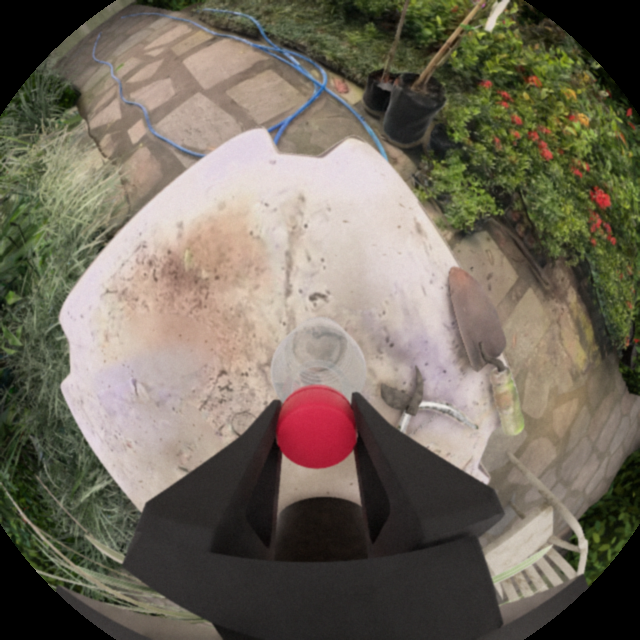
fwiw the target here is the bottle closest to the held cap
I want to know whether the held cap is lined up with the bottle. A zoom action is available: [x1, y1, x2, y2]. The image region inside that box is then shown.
[260, 350, 380, 470]
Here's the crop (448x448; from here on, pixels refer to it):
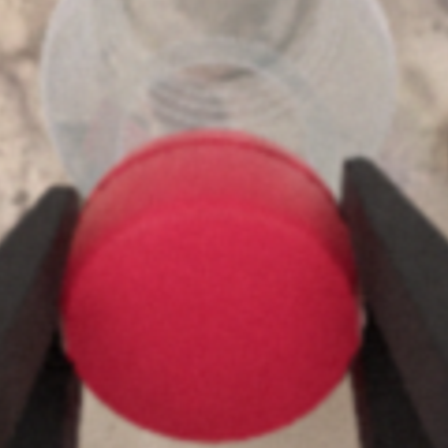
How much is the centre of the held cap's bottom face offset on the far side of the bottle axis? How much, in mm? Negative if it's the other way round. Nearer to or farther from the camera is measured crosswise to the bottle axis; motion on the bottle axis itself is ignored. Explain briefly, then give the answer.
Leading end at [212, 252], bottle at [213, 201]
Gap along the axis ≈ 3.2 mm
Pushed straight on, it lands at [212, 241]
Its miss has a component of 40.1 px to the far side
Scale that way ≈ 7.62 px/mm
Offset = 40.1 / 7.62 = 5.3 mm
=> 5.3
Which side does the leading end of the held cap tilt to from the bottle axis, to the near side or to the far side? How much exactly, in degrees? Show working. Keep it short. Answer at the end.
Leading end at [212, 252]
10 mm back along its center line: [211, 296]
If it were straight, that would be at [210, 289]
The difference has a component of 6.8 px to the far side
At about 8.1 px/mm, that's 6.8 / 8.1 = 0.8 mm
Its rear end leans asin(0.8 / 10) = 5° that way, so its leading end points to the near side
=> Near side, 5°
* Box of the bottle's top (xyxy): [108, 101, 318, 293]
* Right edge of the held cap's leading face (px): [347, 254]
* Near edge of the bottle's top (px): [217, 99]
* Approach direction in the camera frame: [0.00, -0.05, 1.00]
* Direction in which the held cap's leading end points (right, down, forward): [-0.01, -0.13, 0.99]
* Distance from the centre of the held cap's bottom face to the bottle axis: 5.3 mm
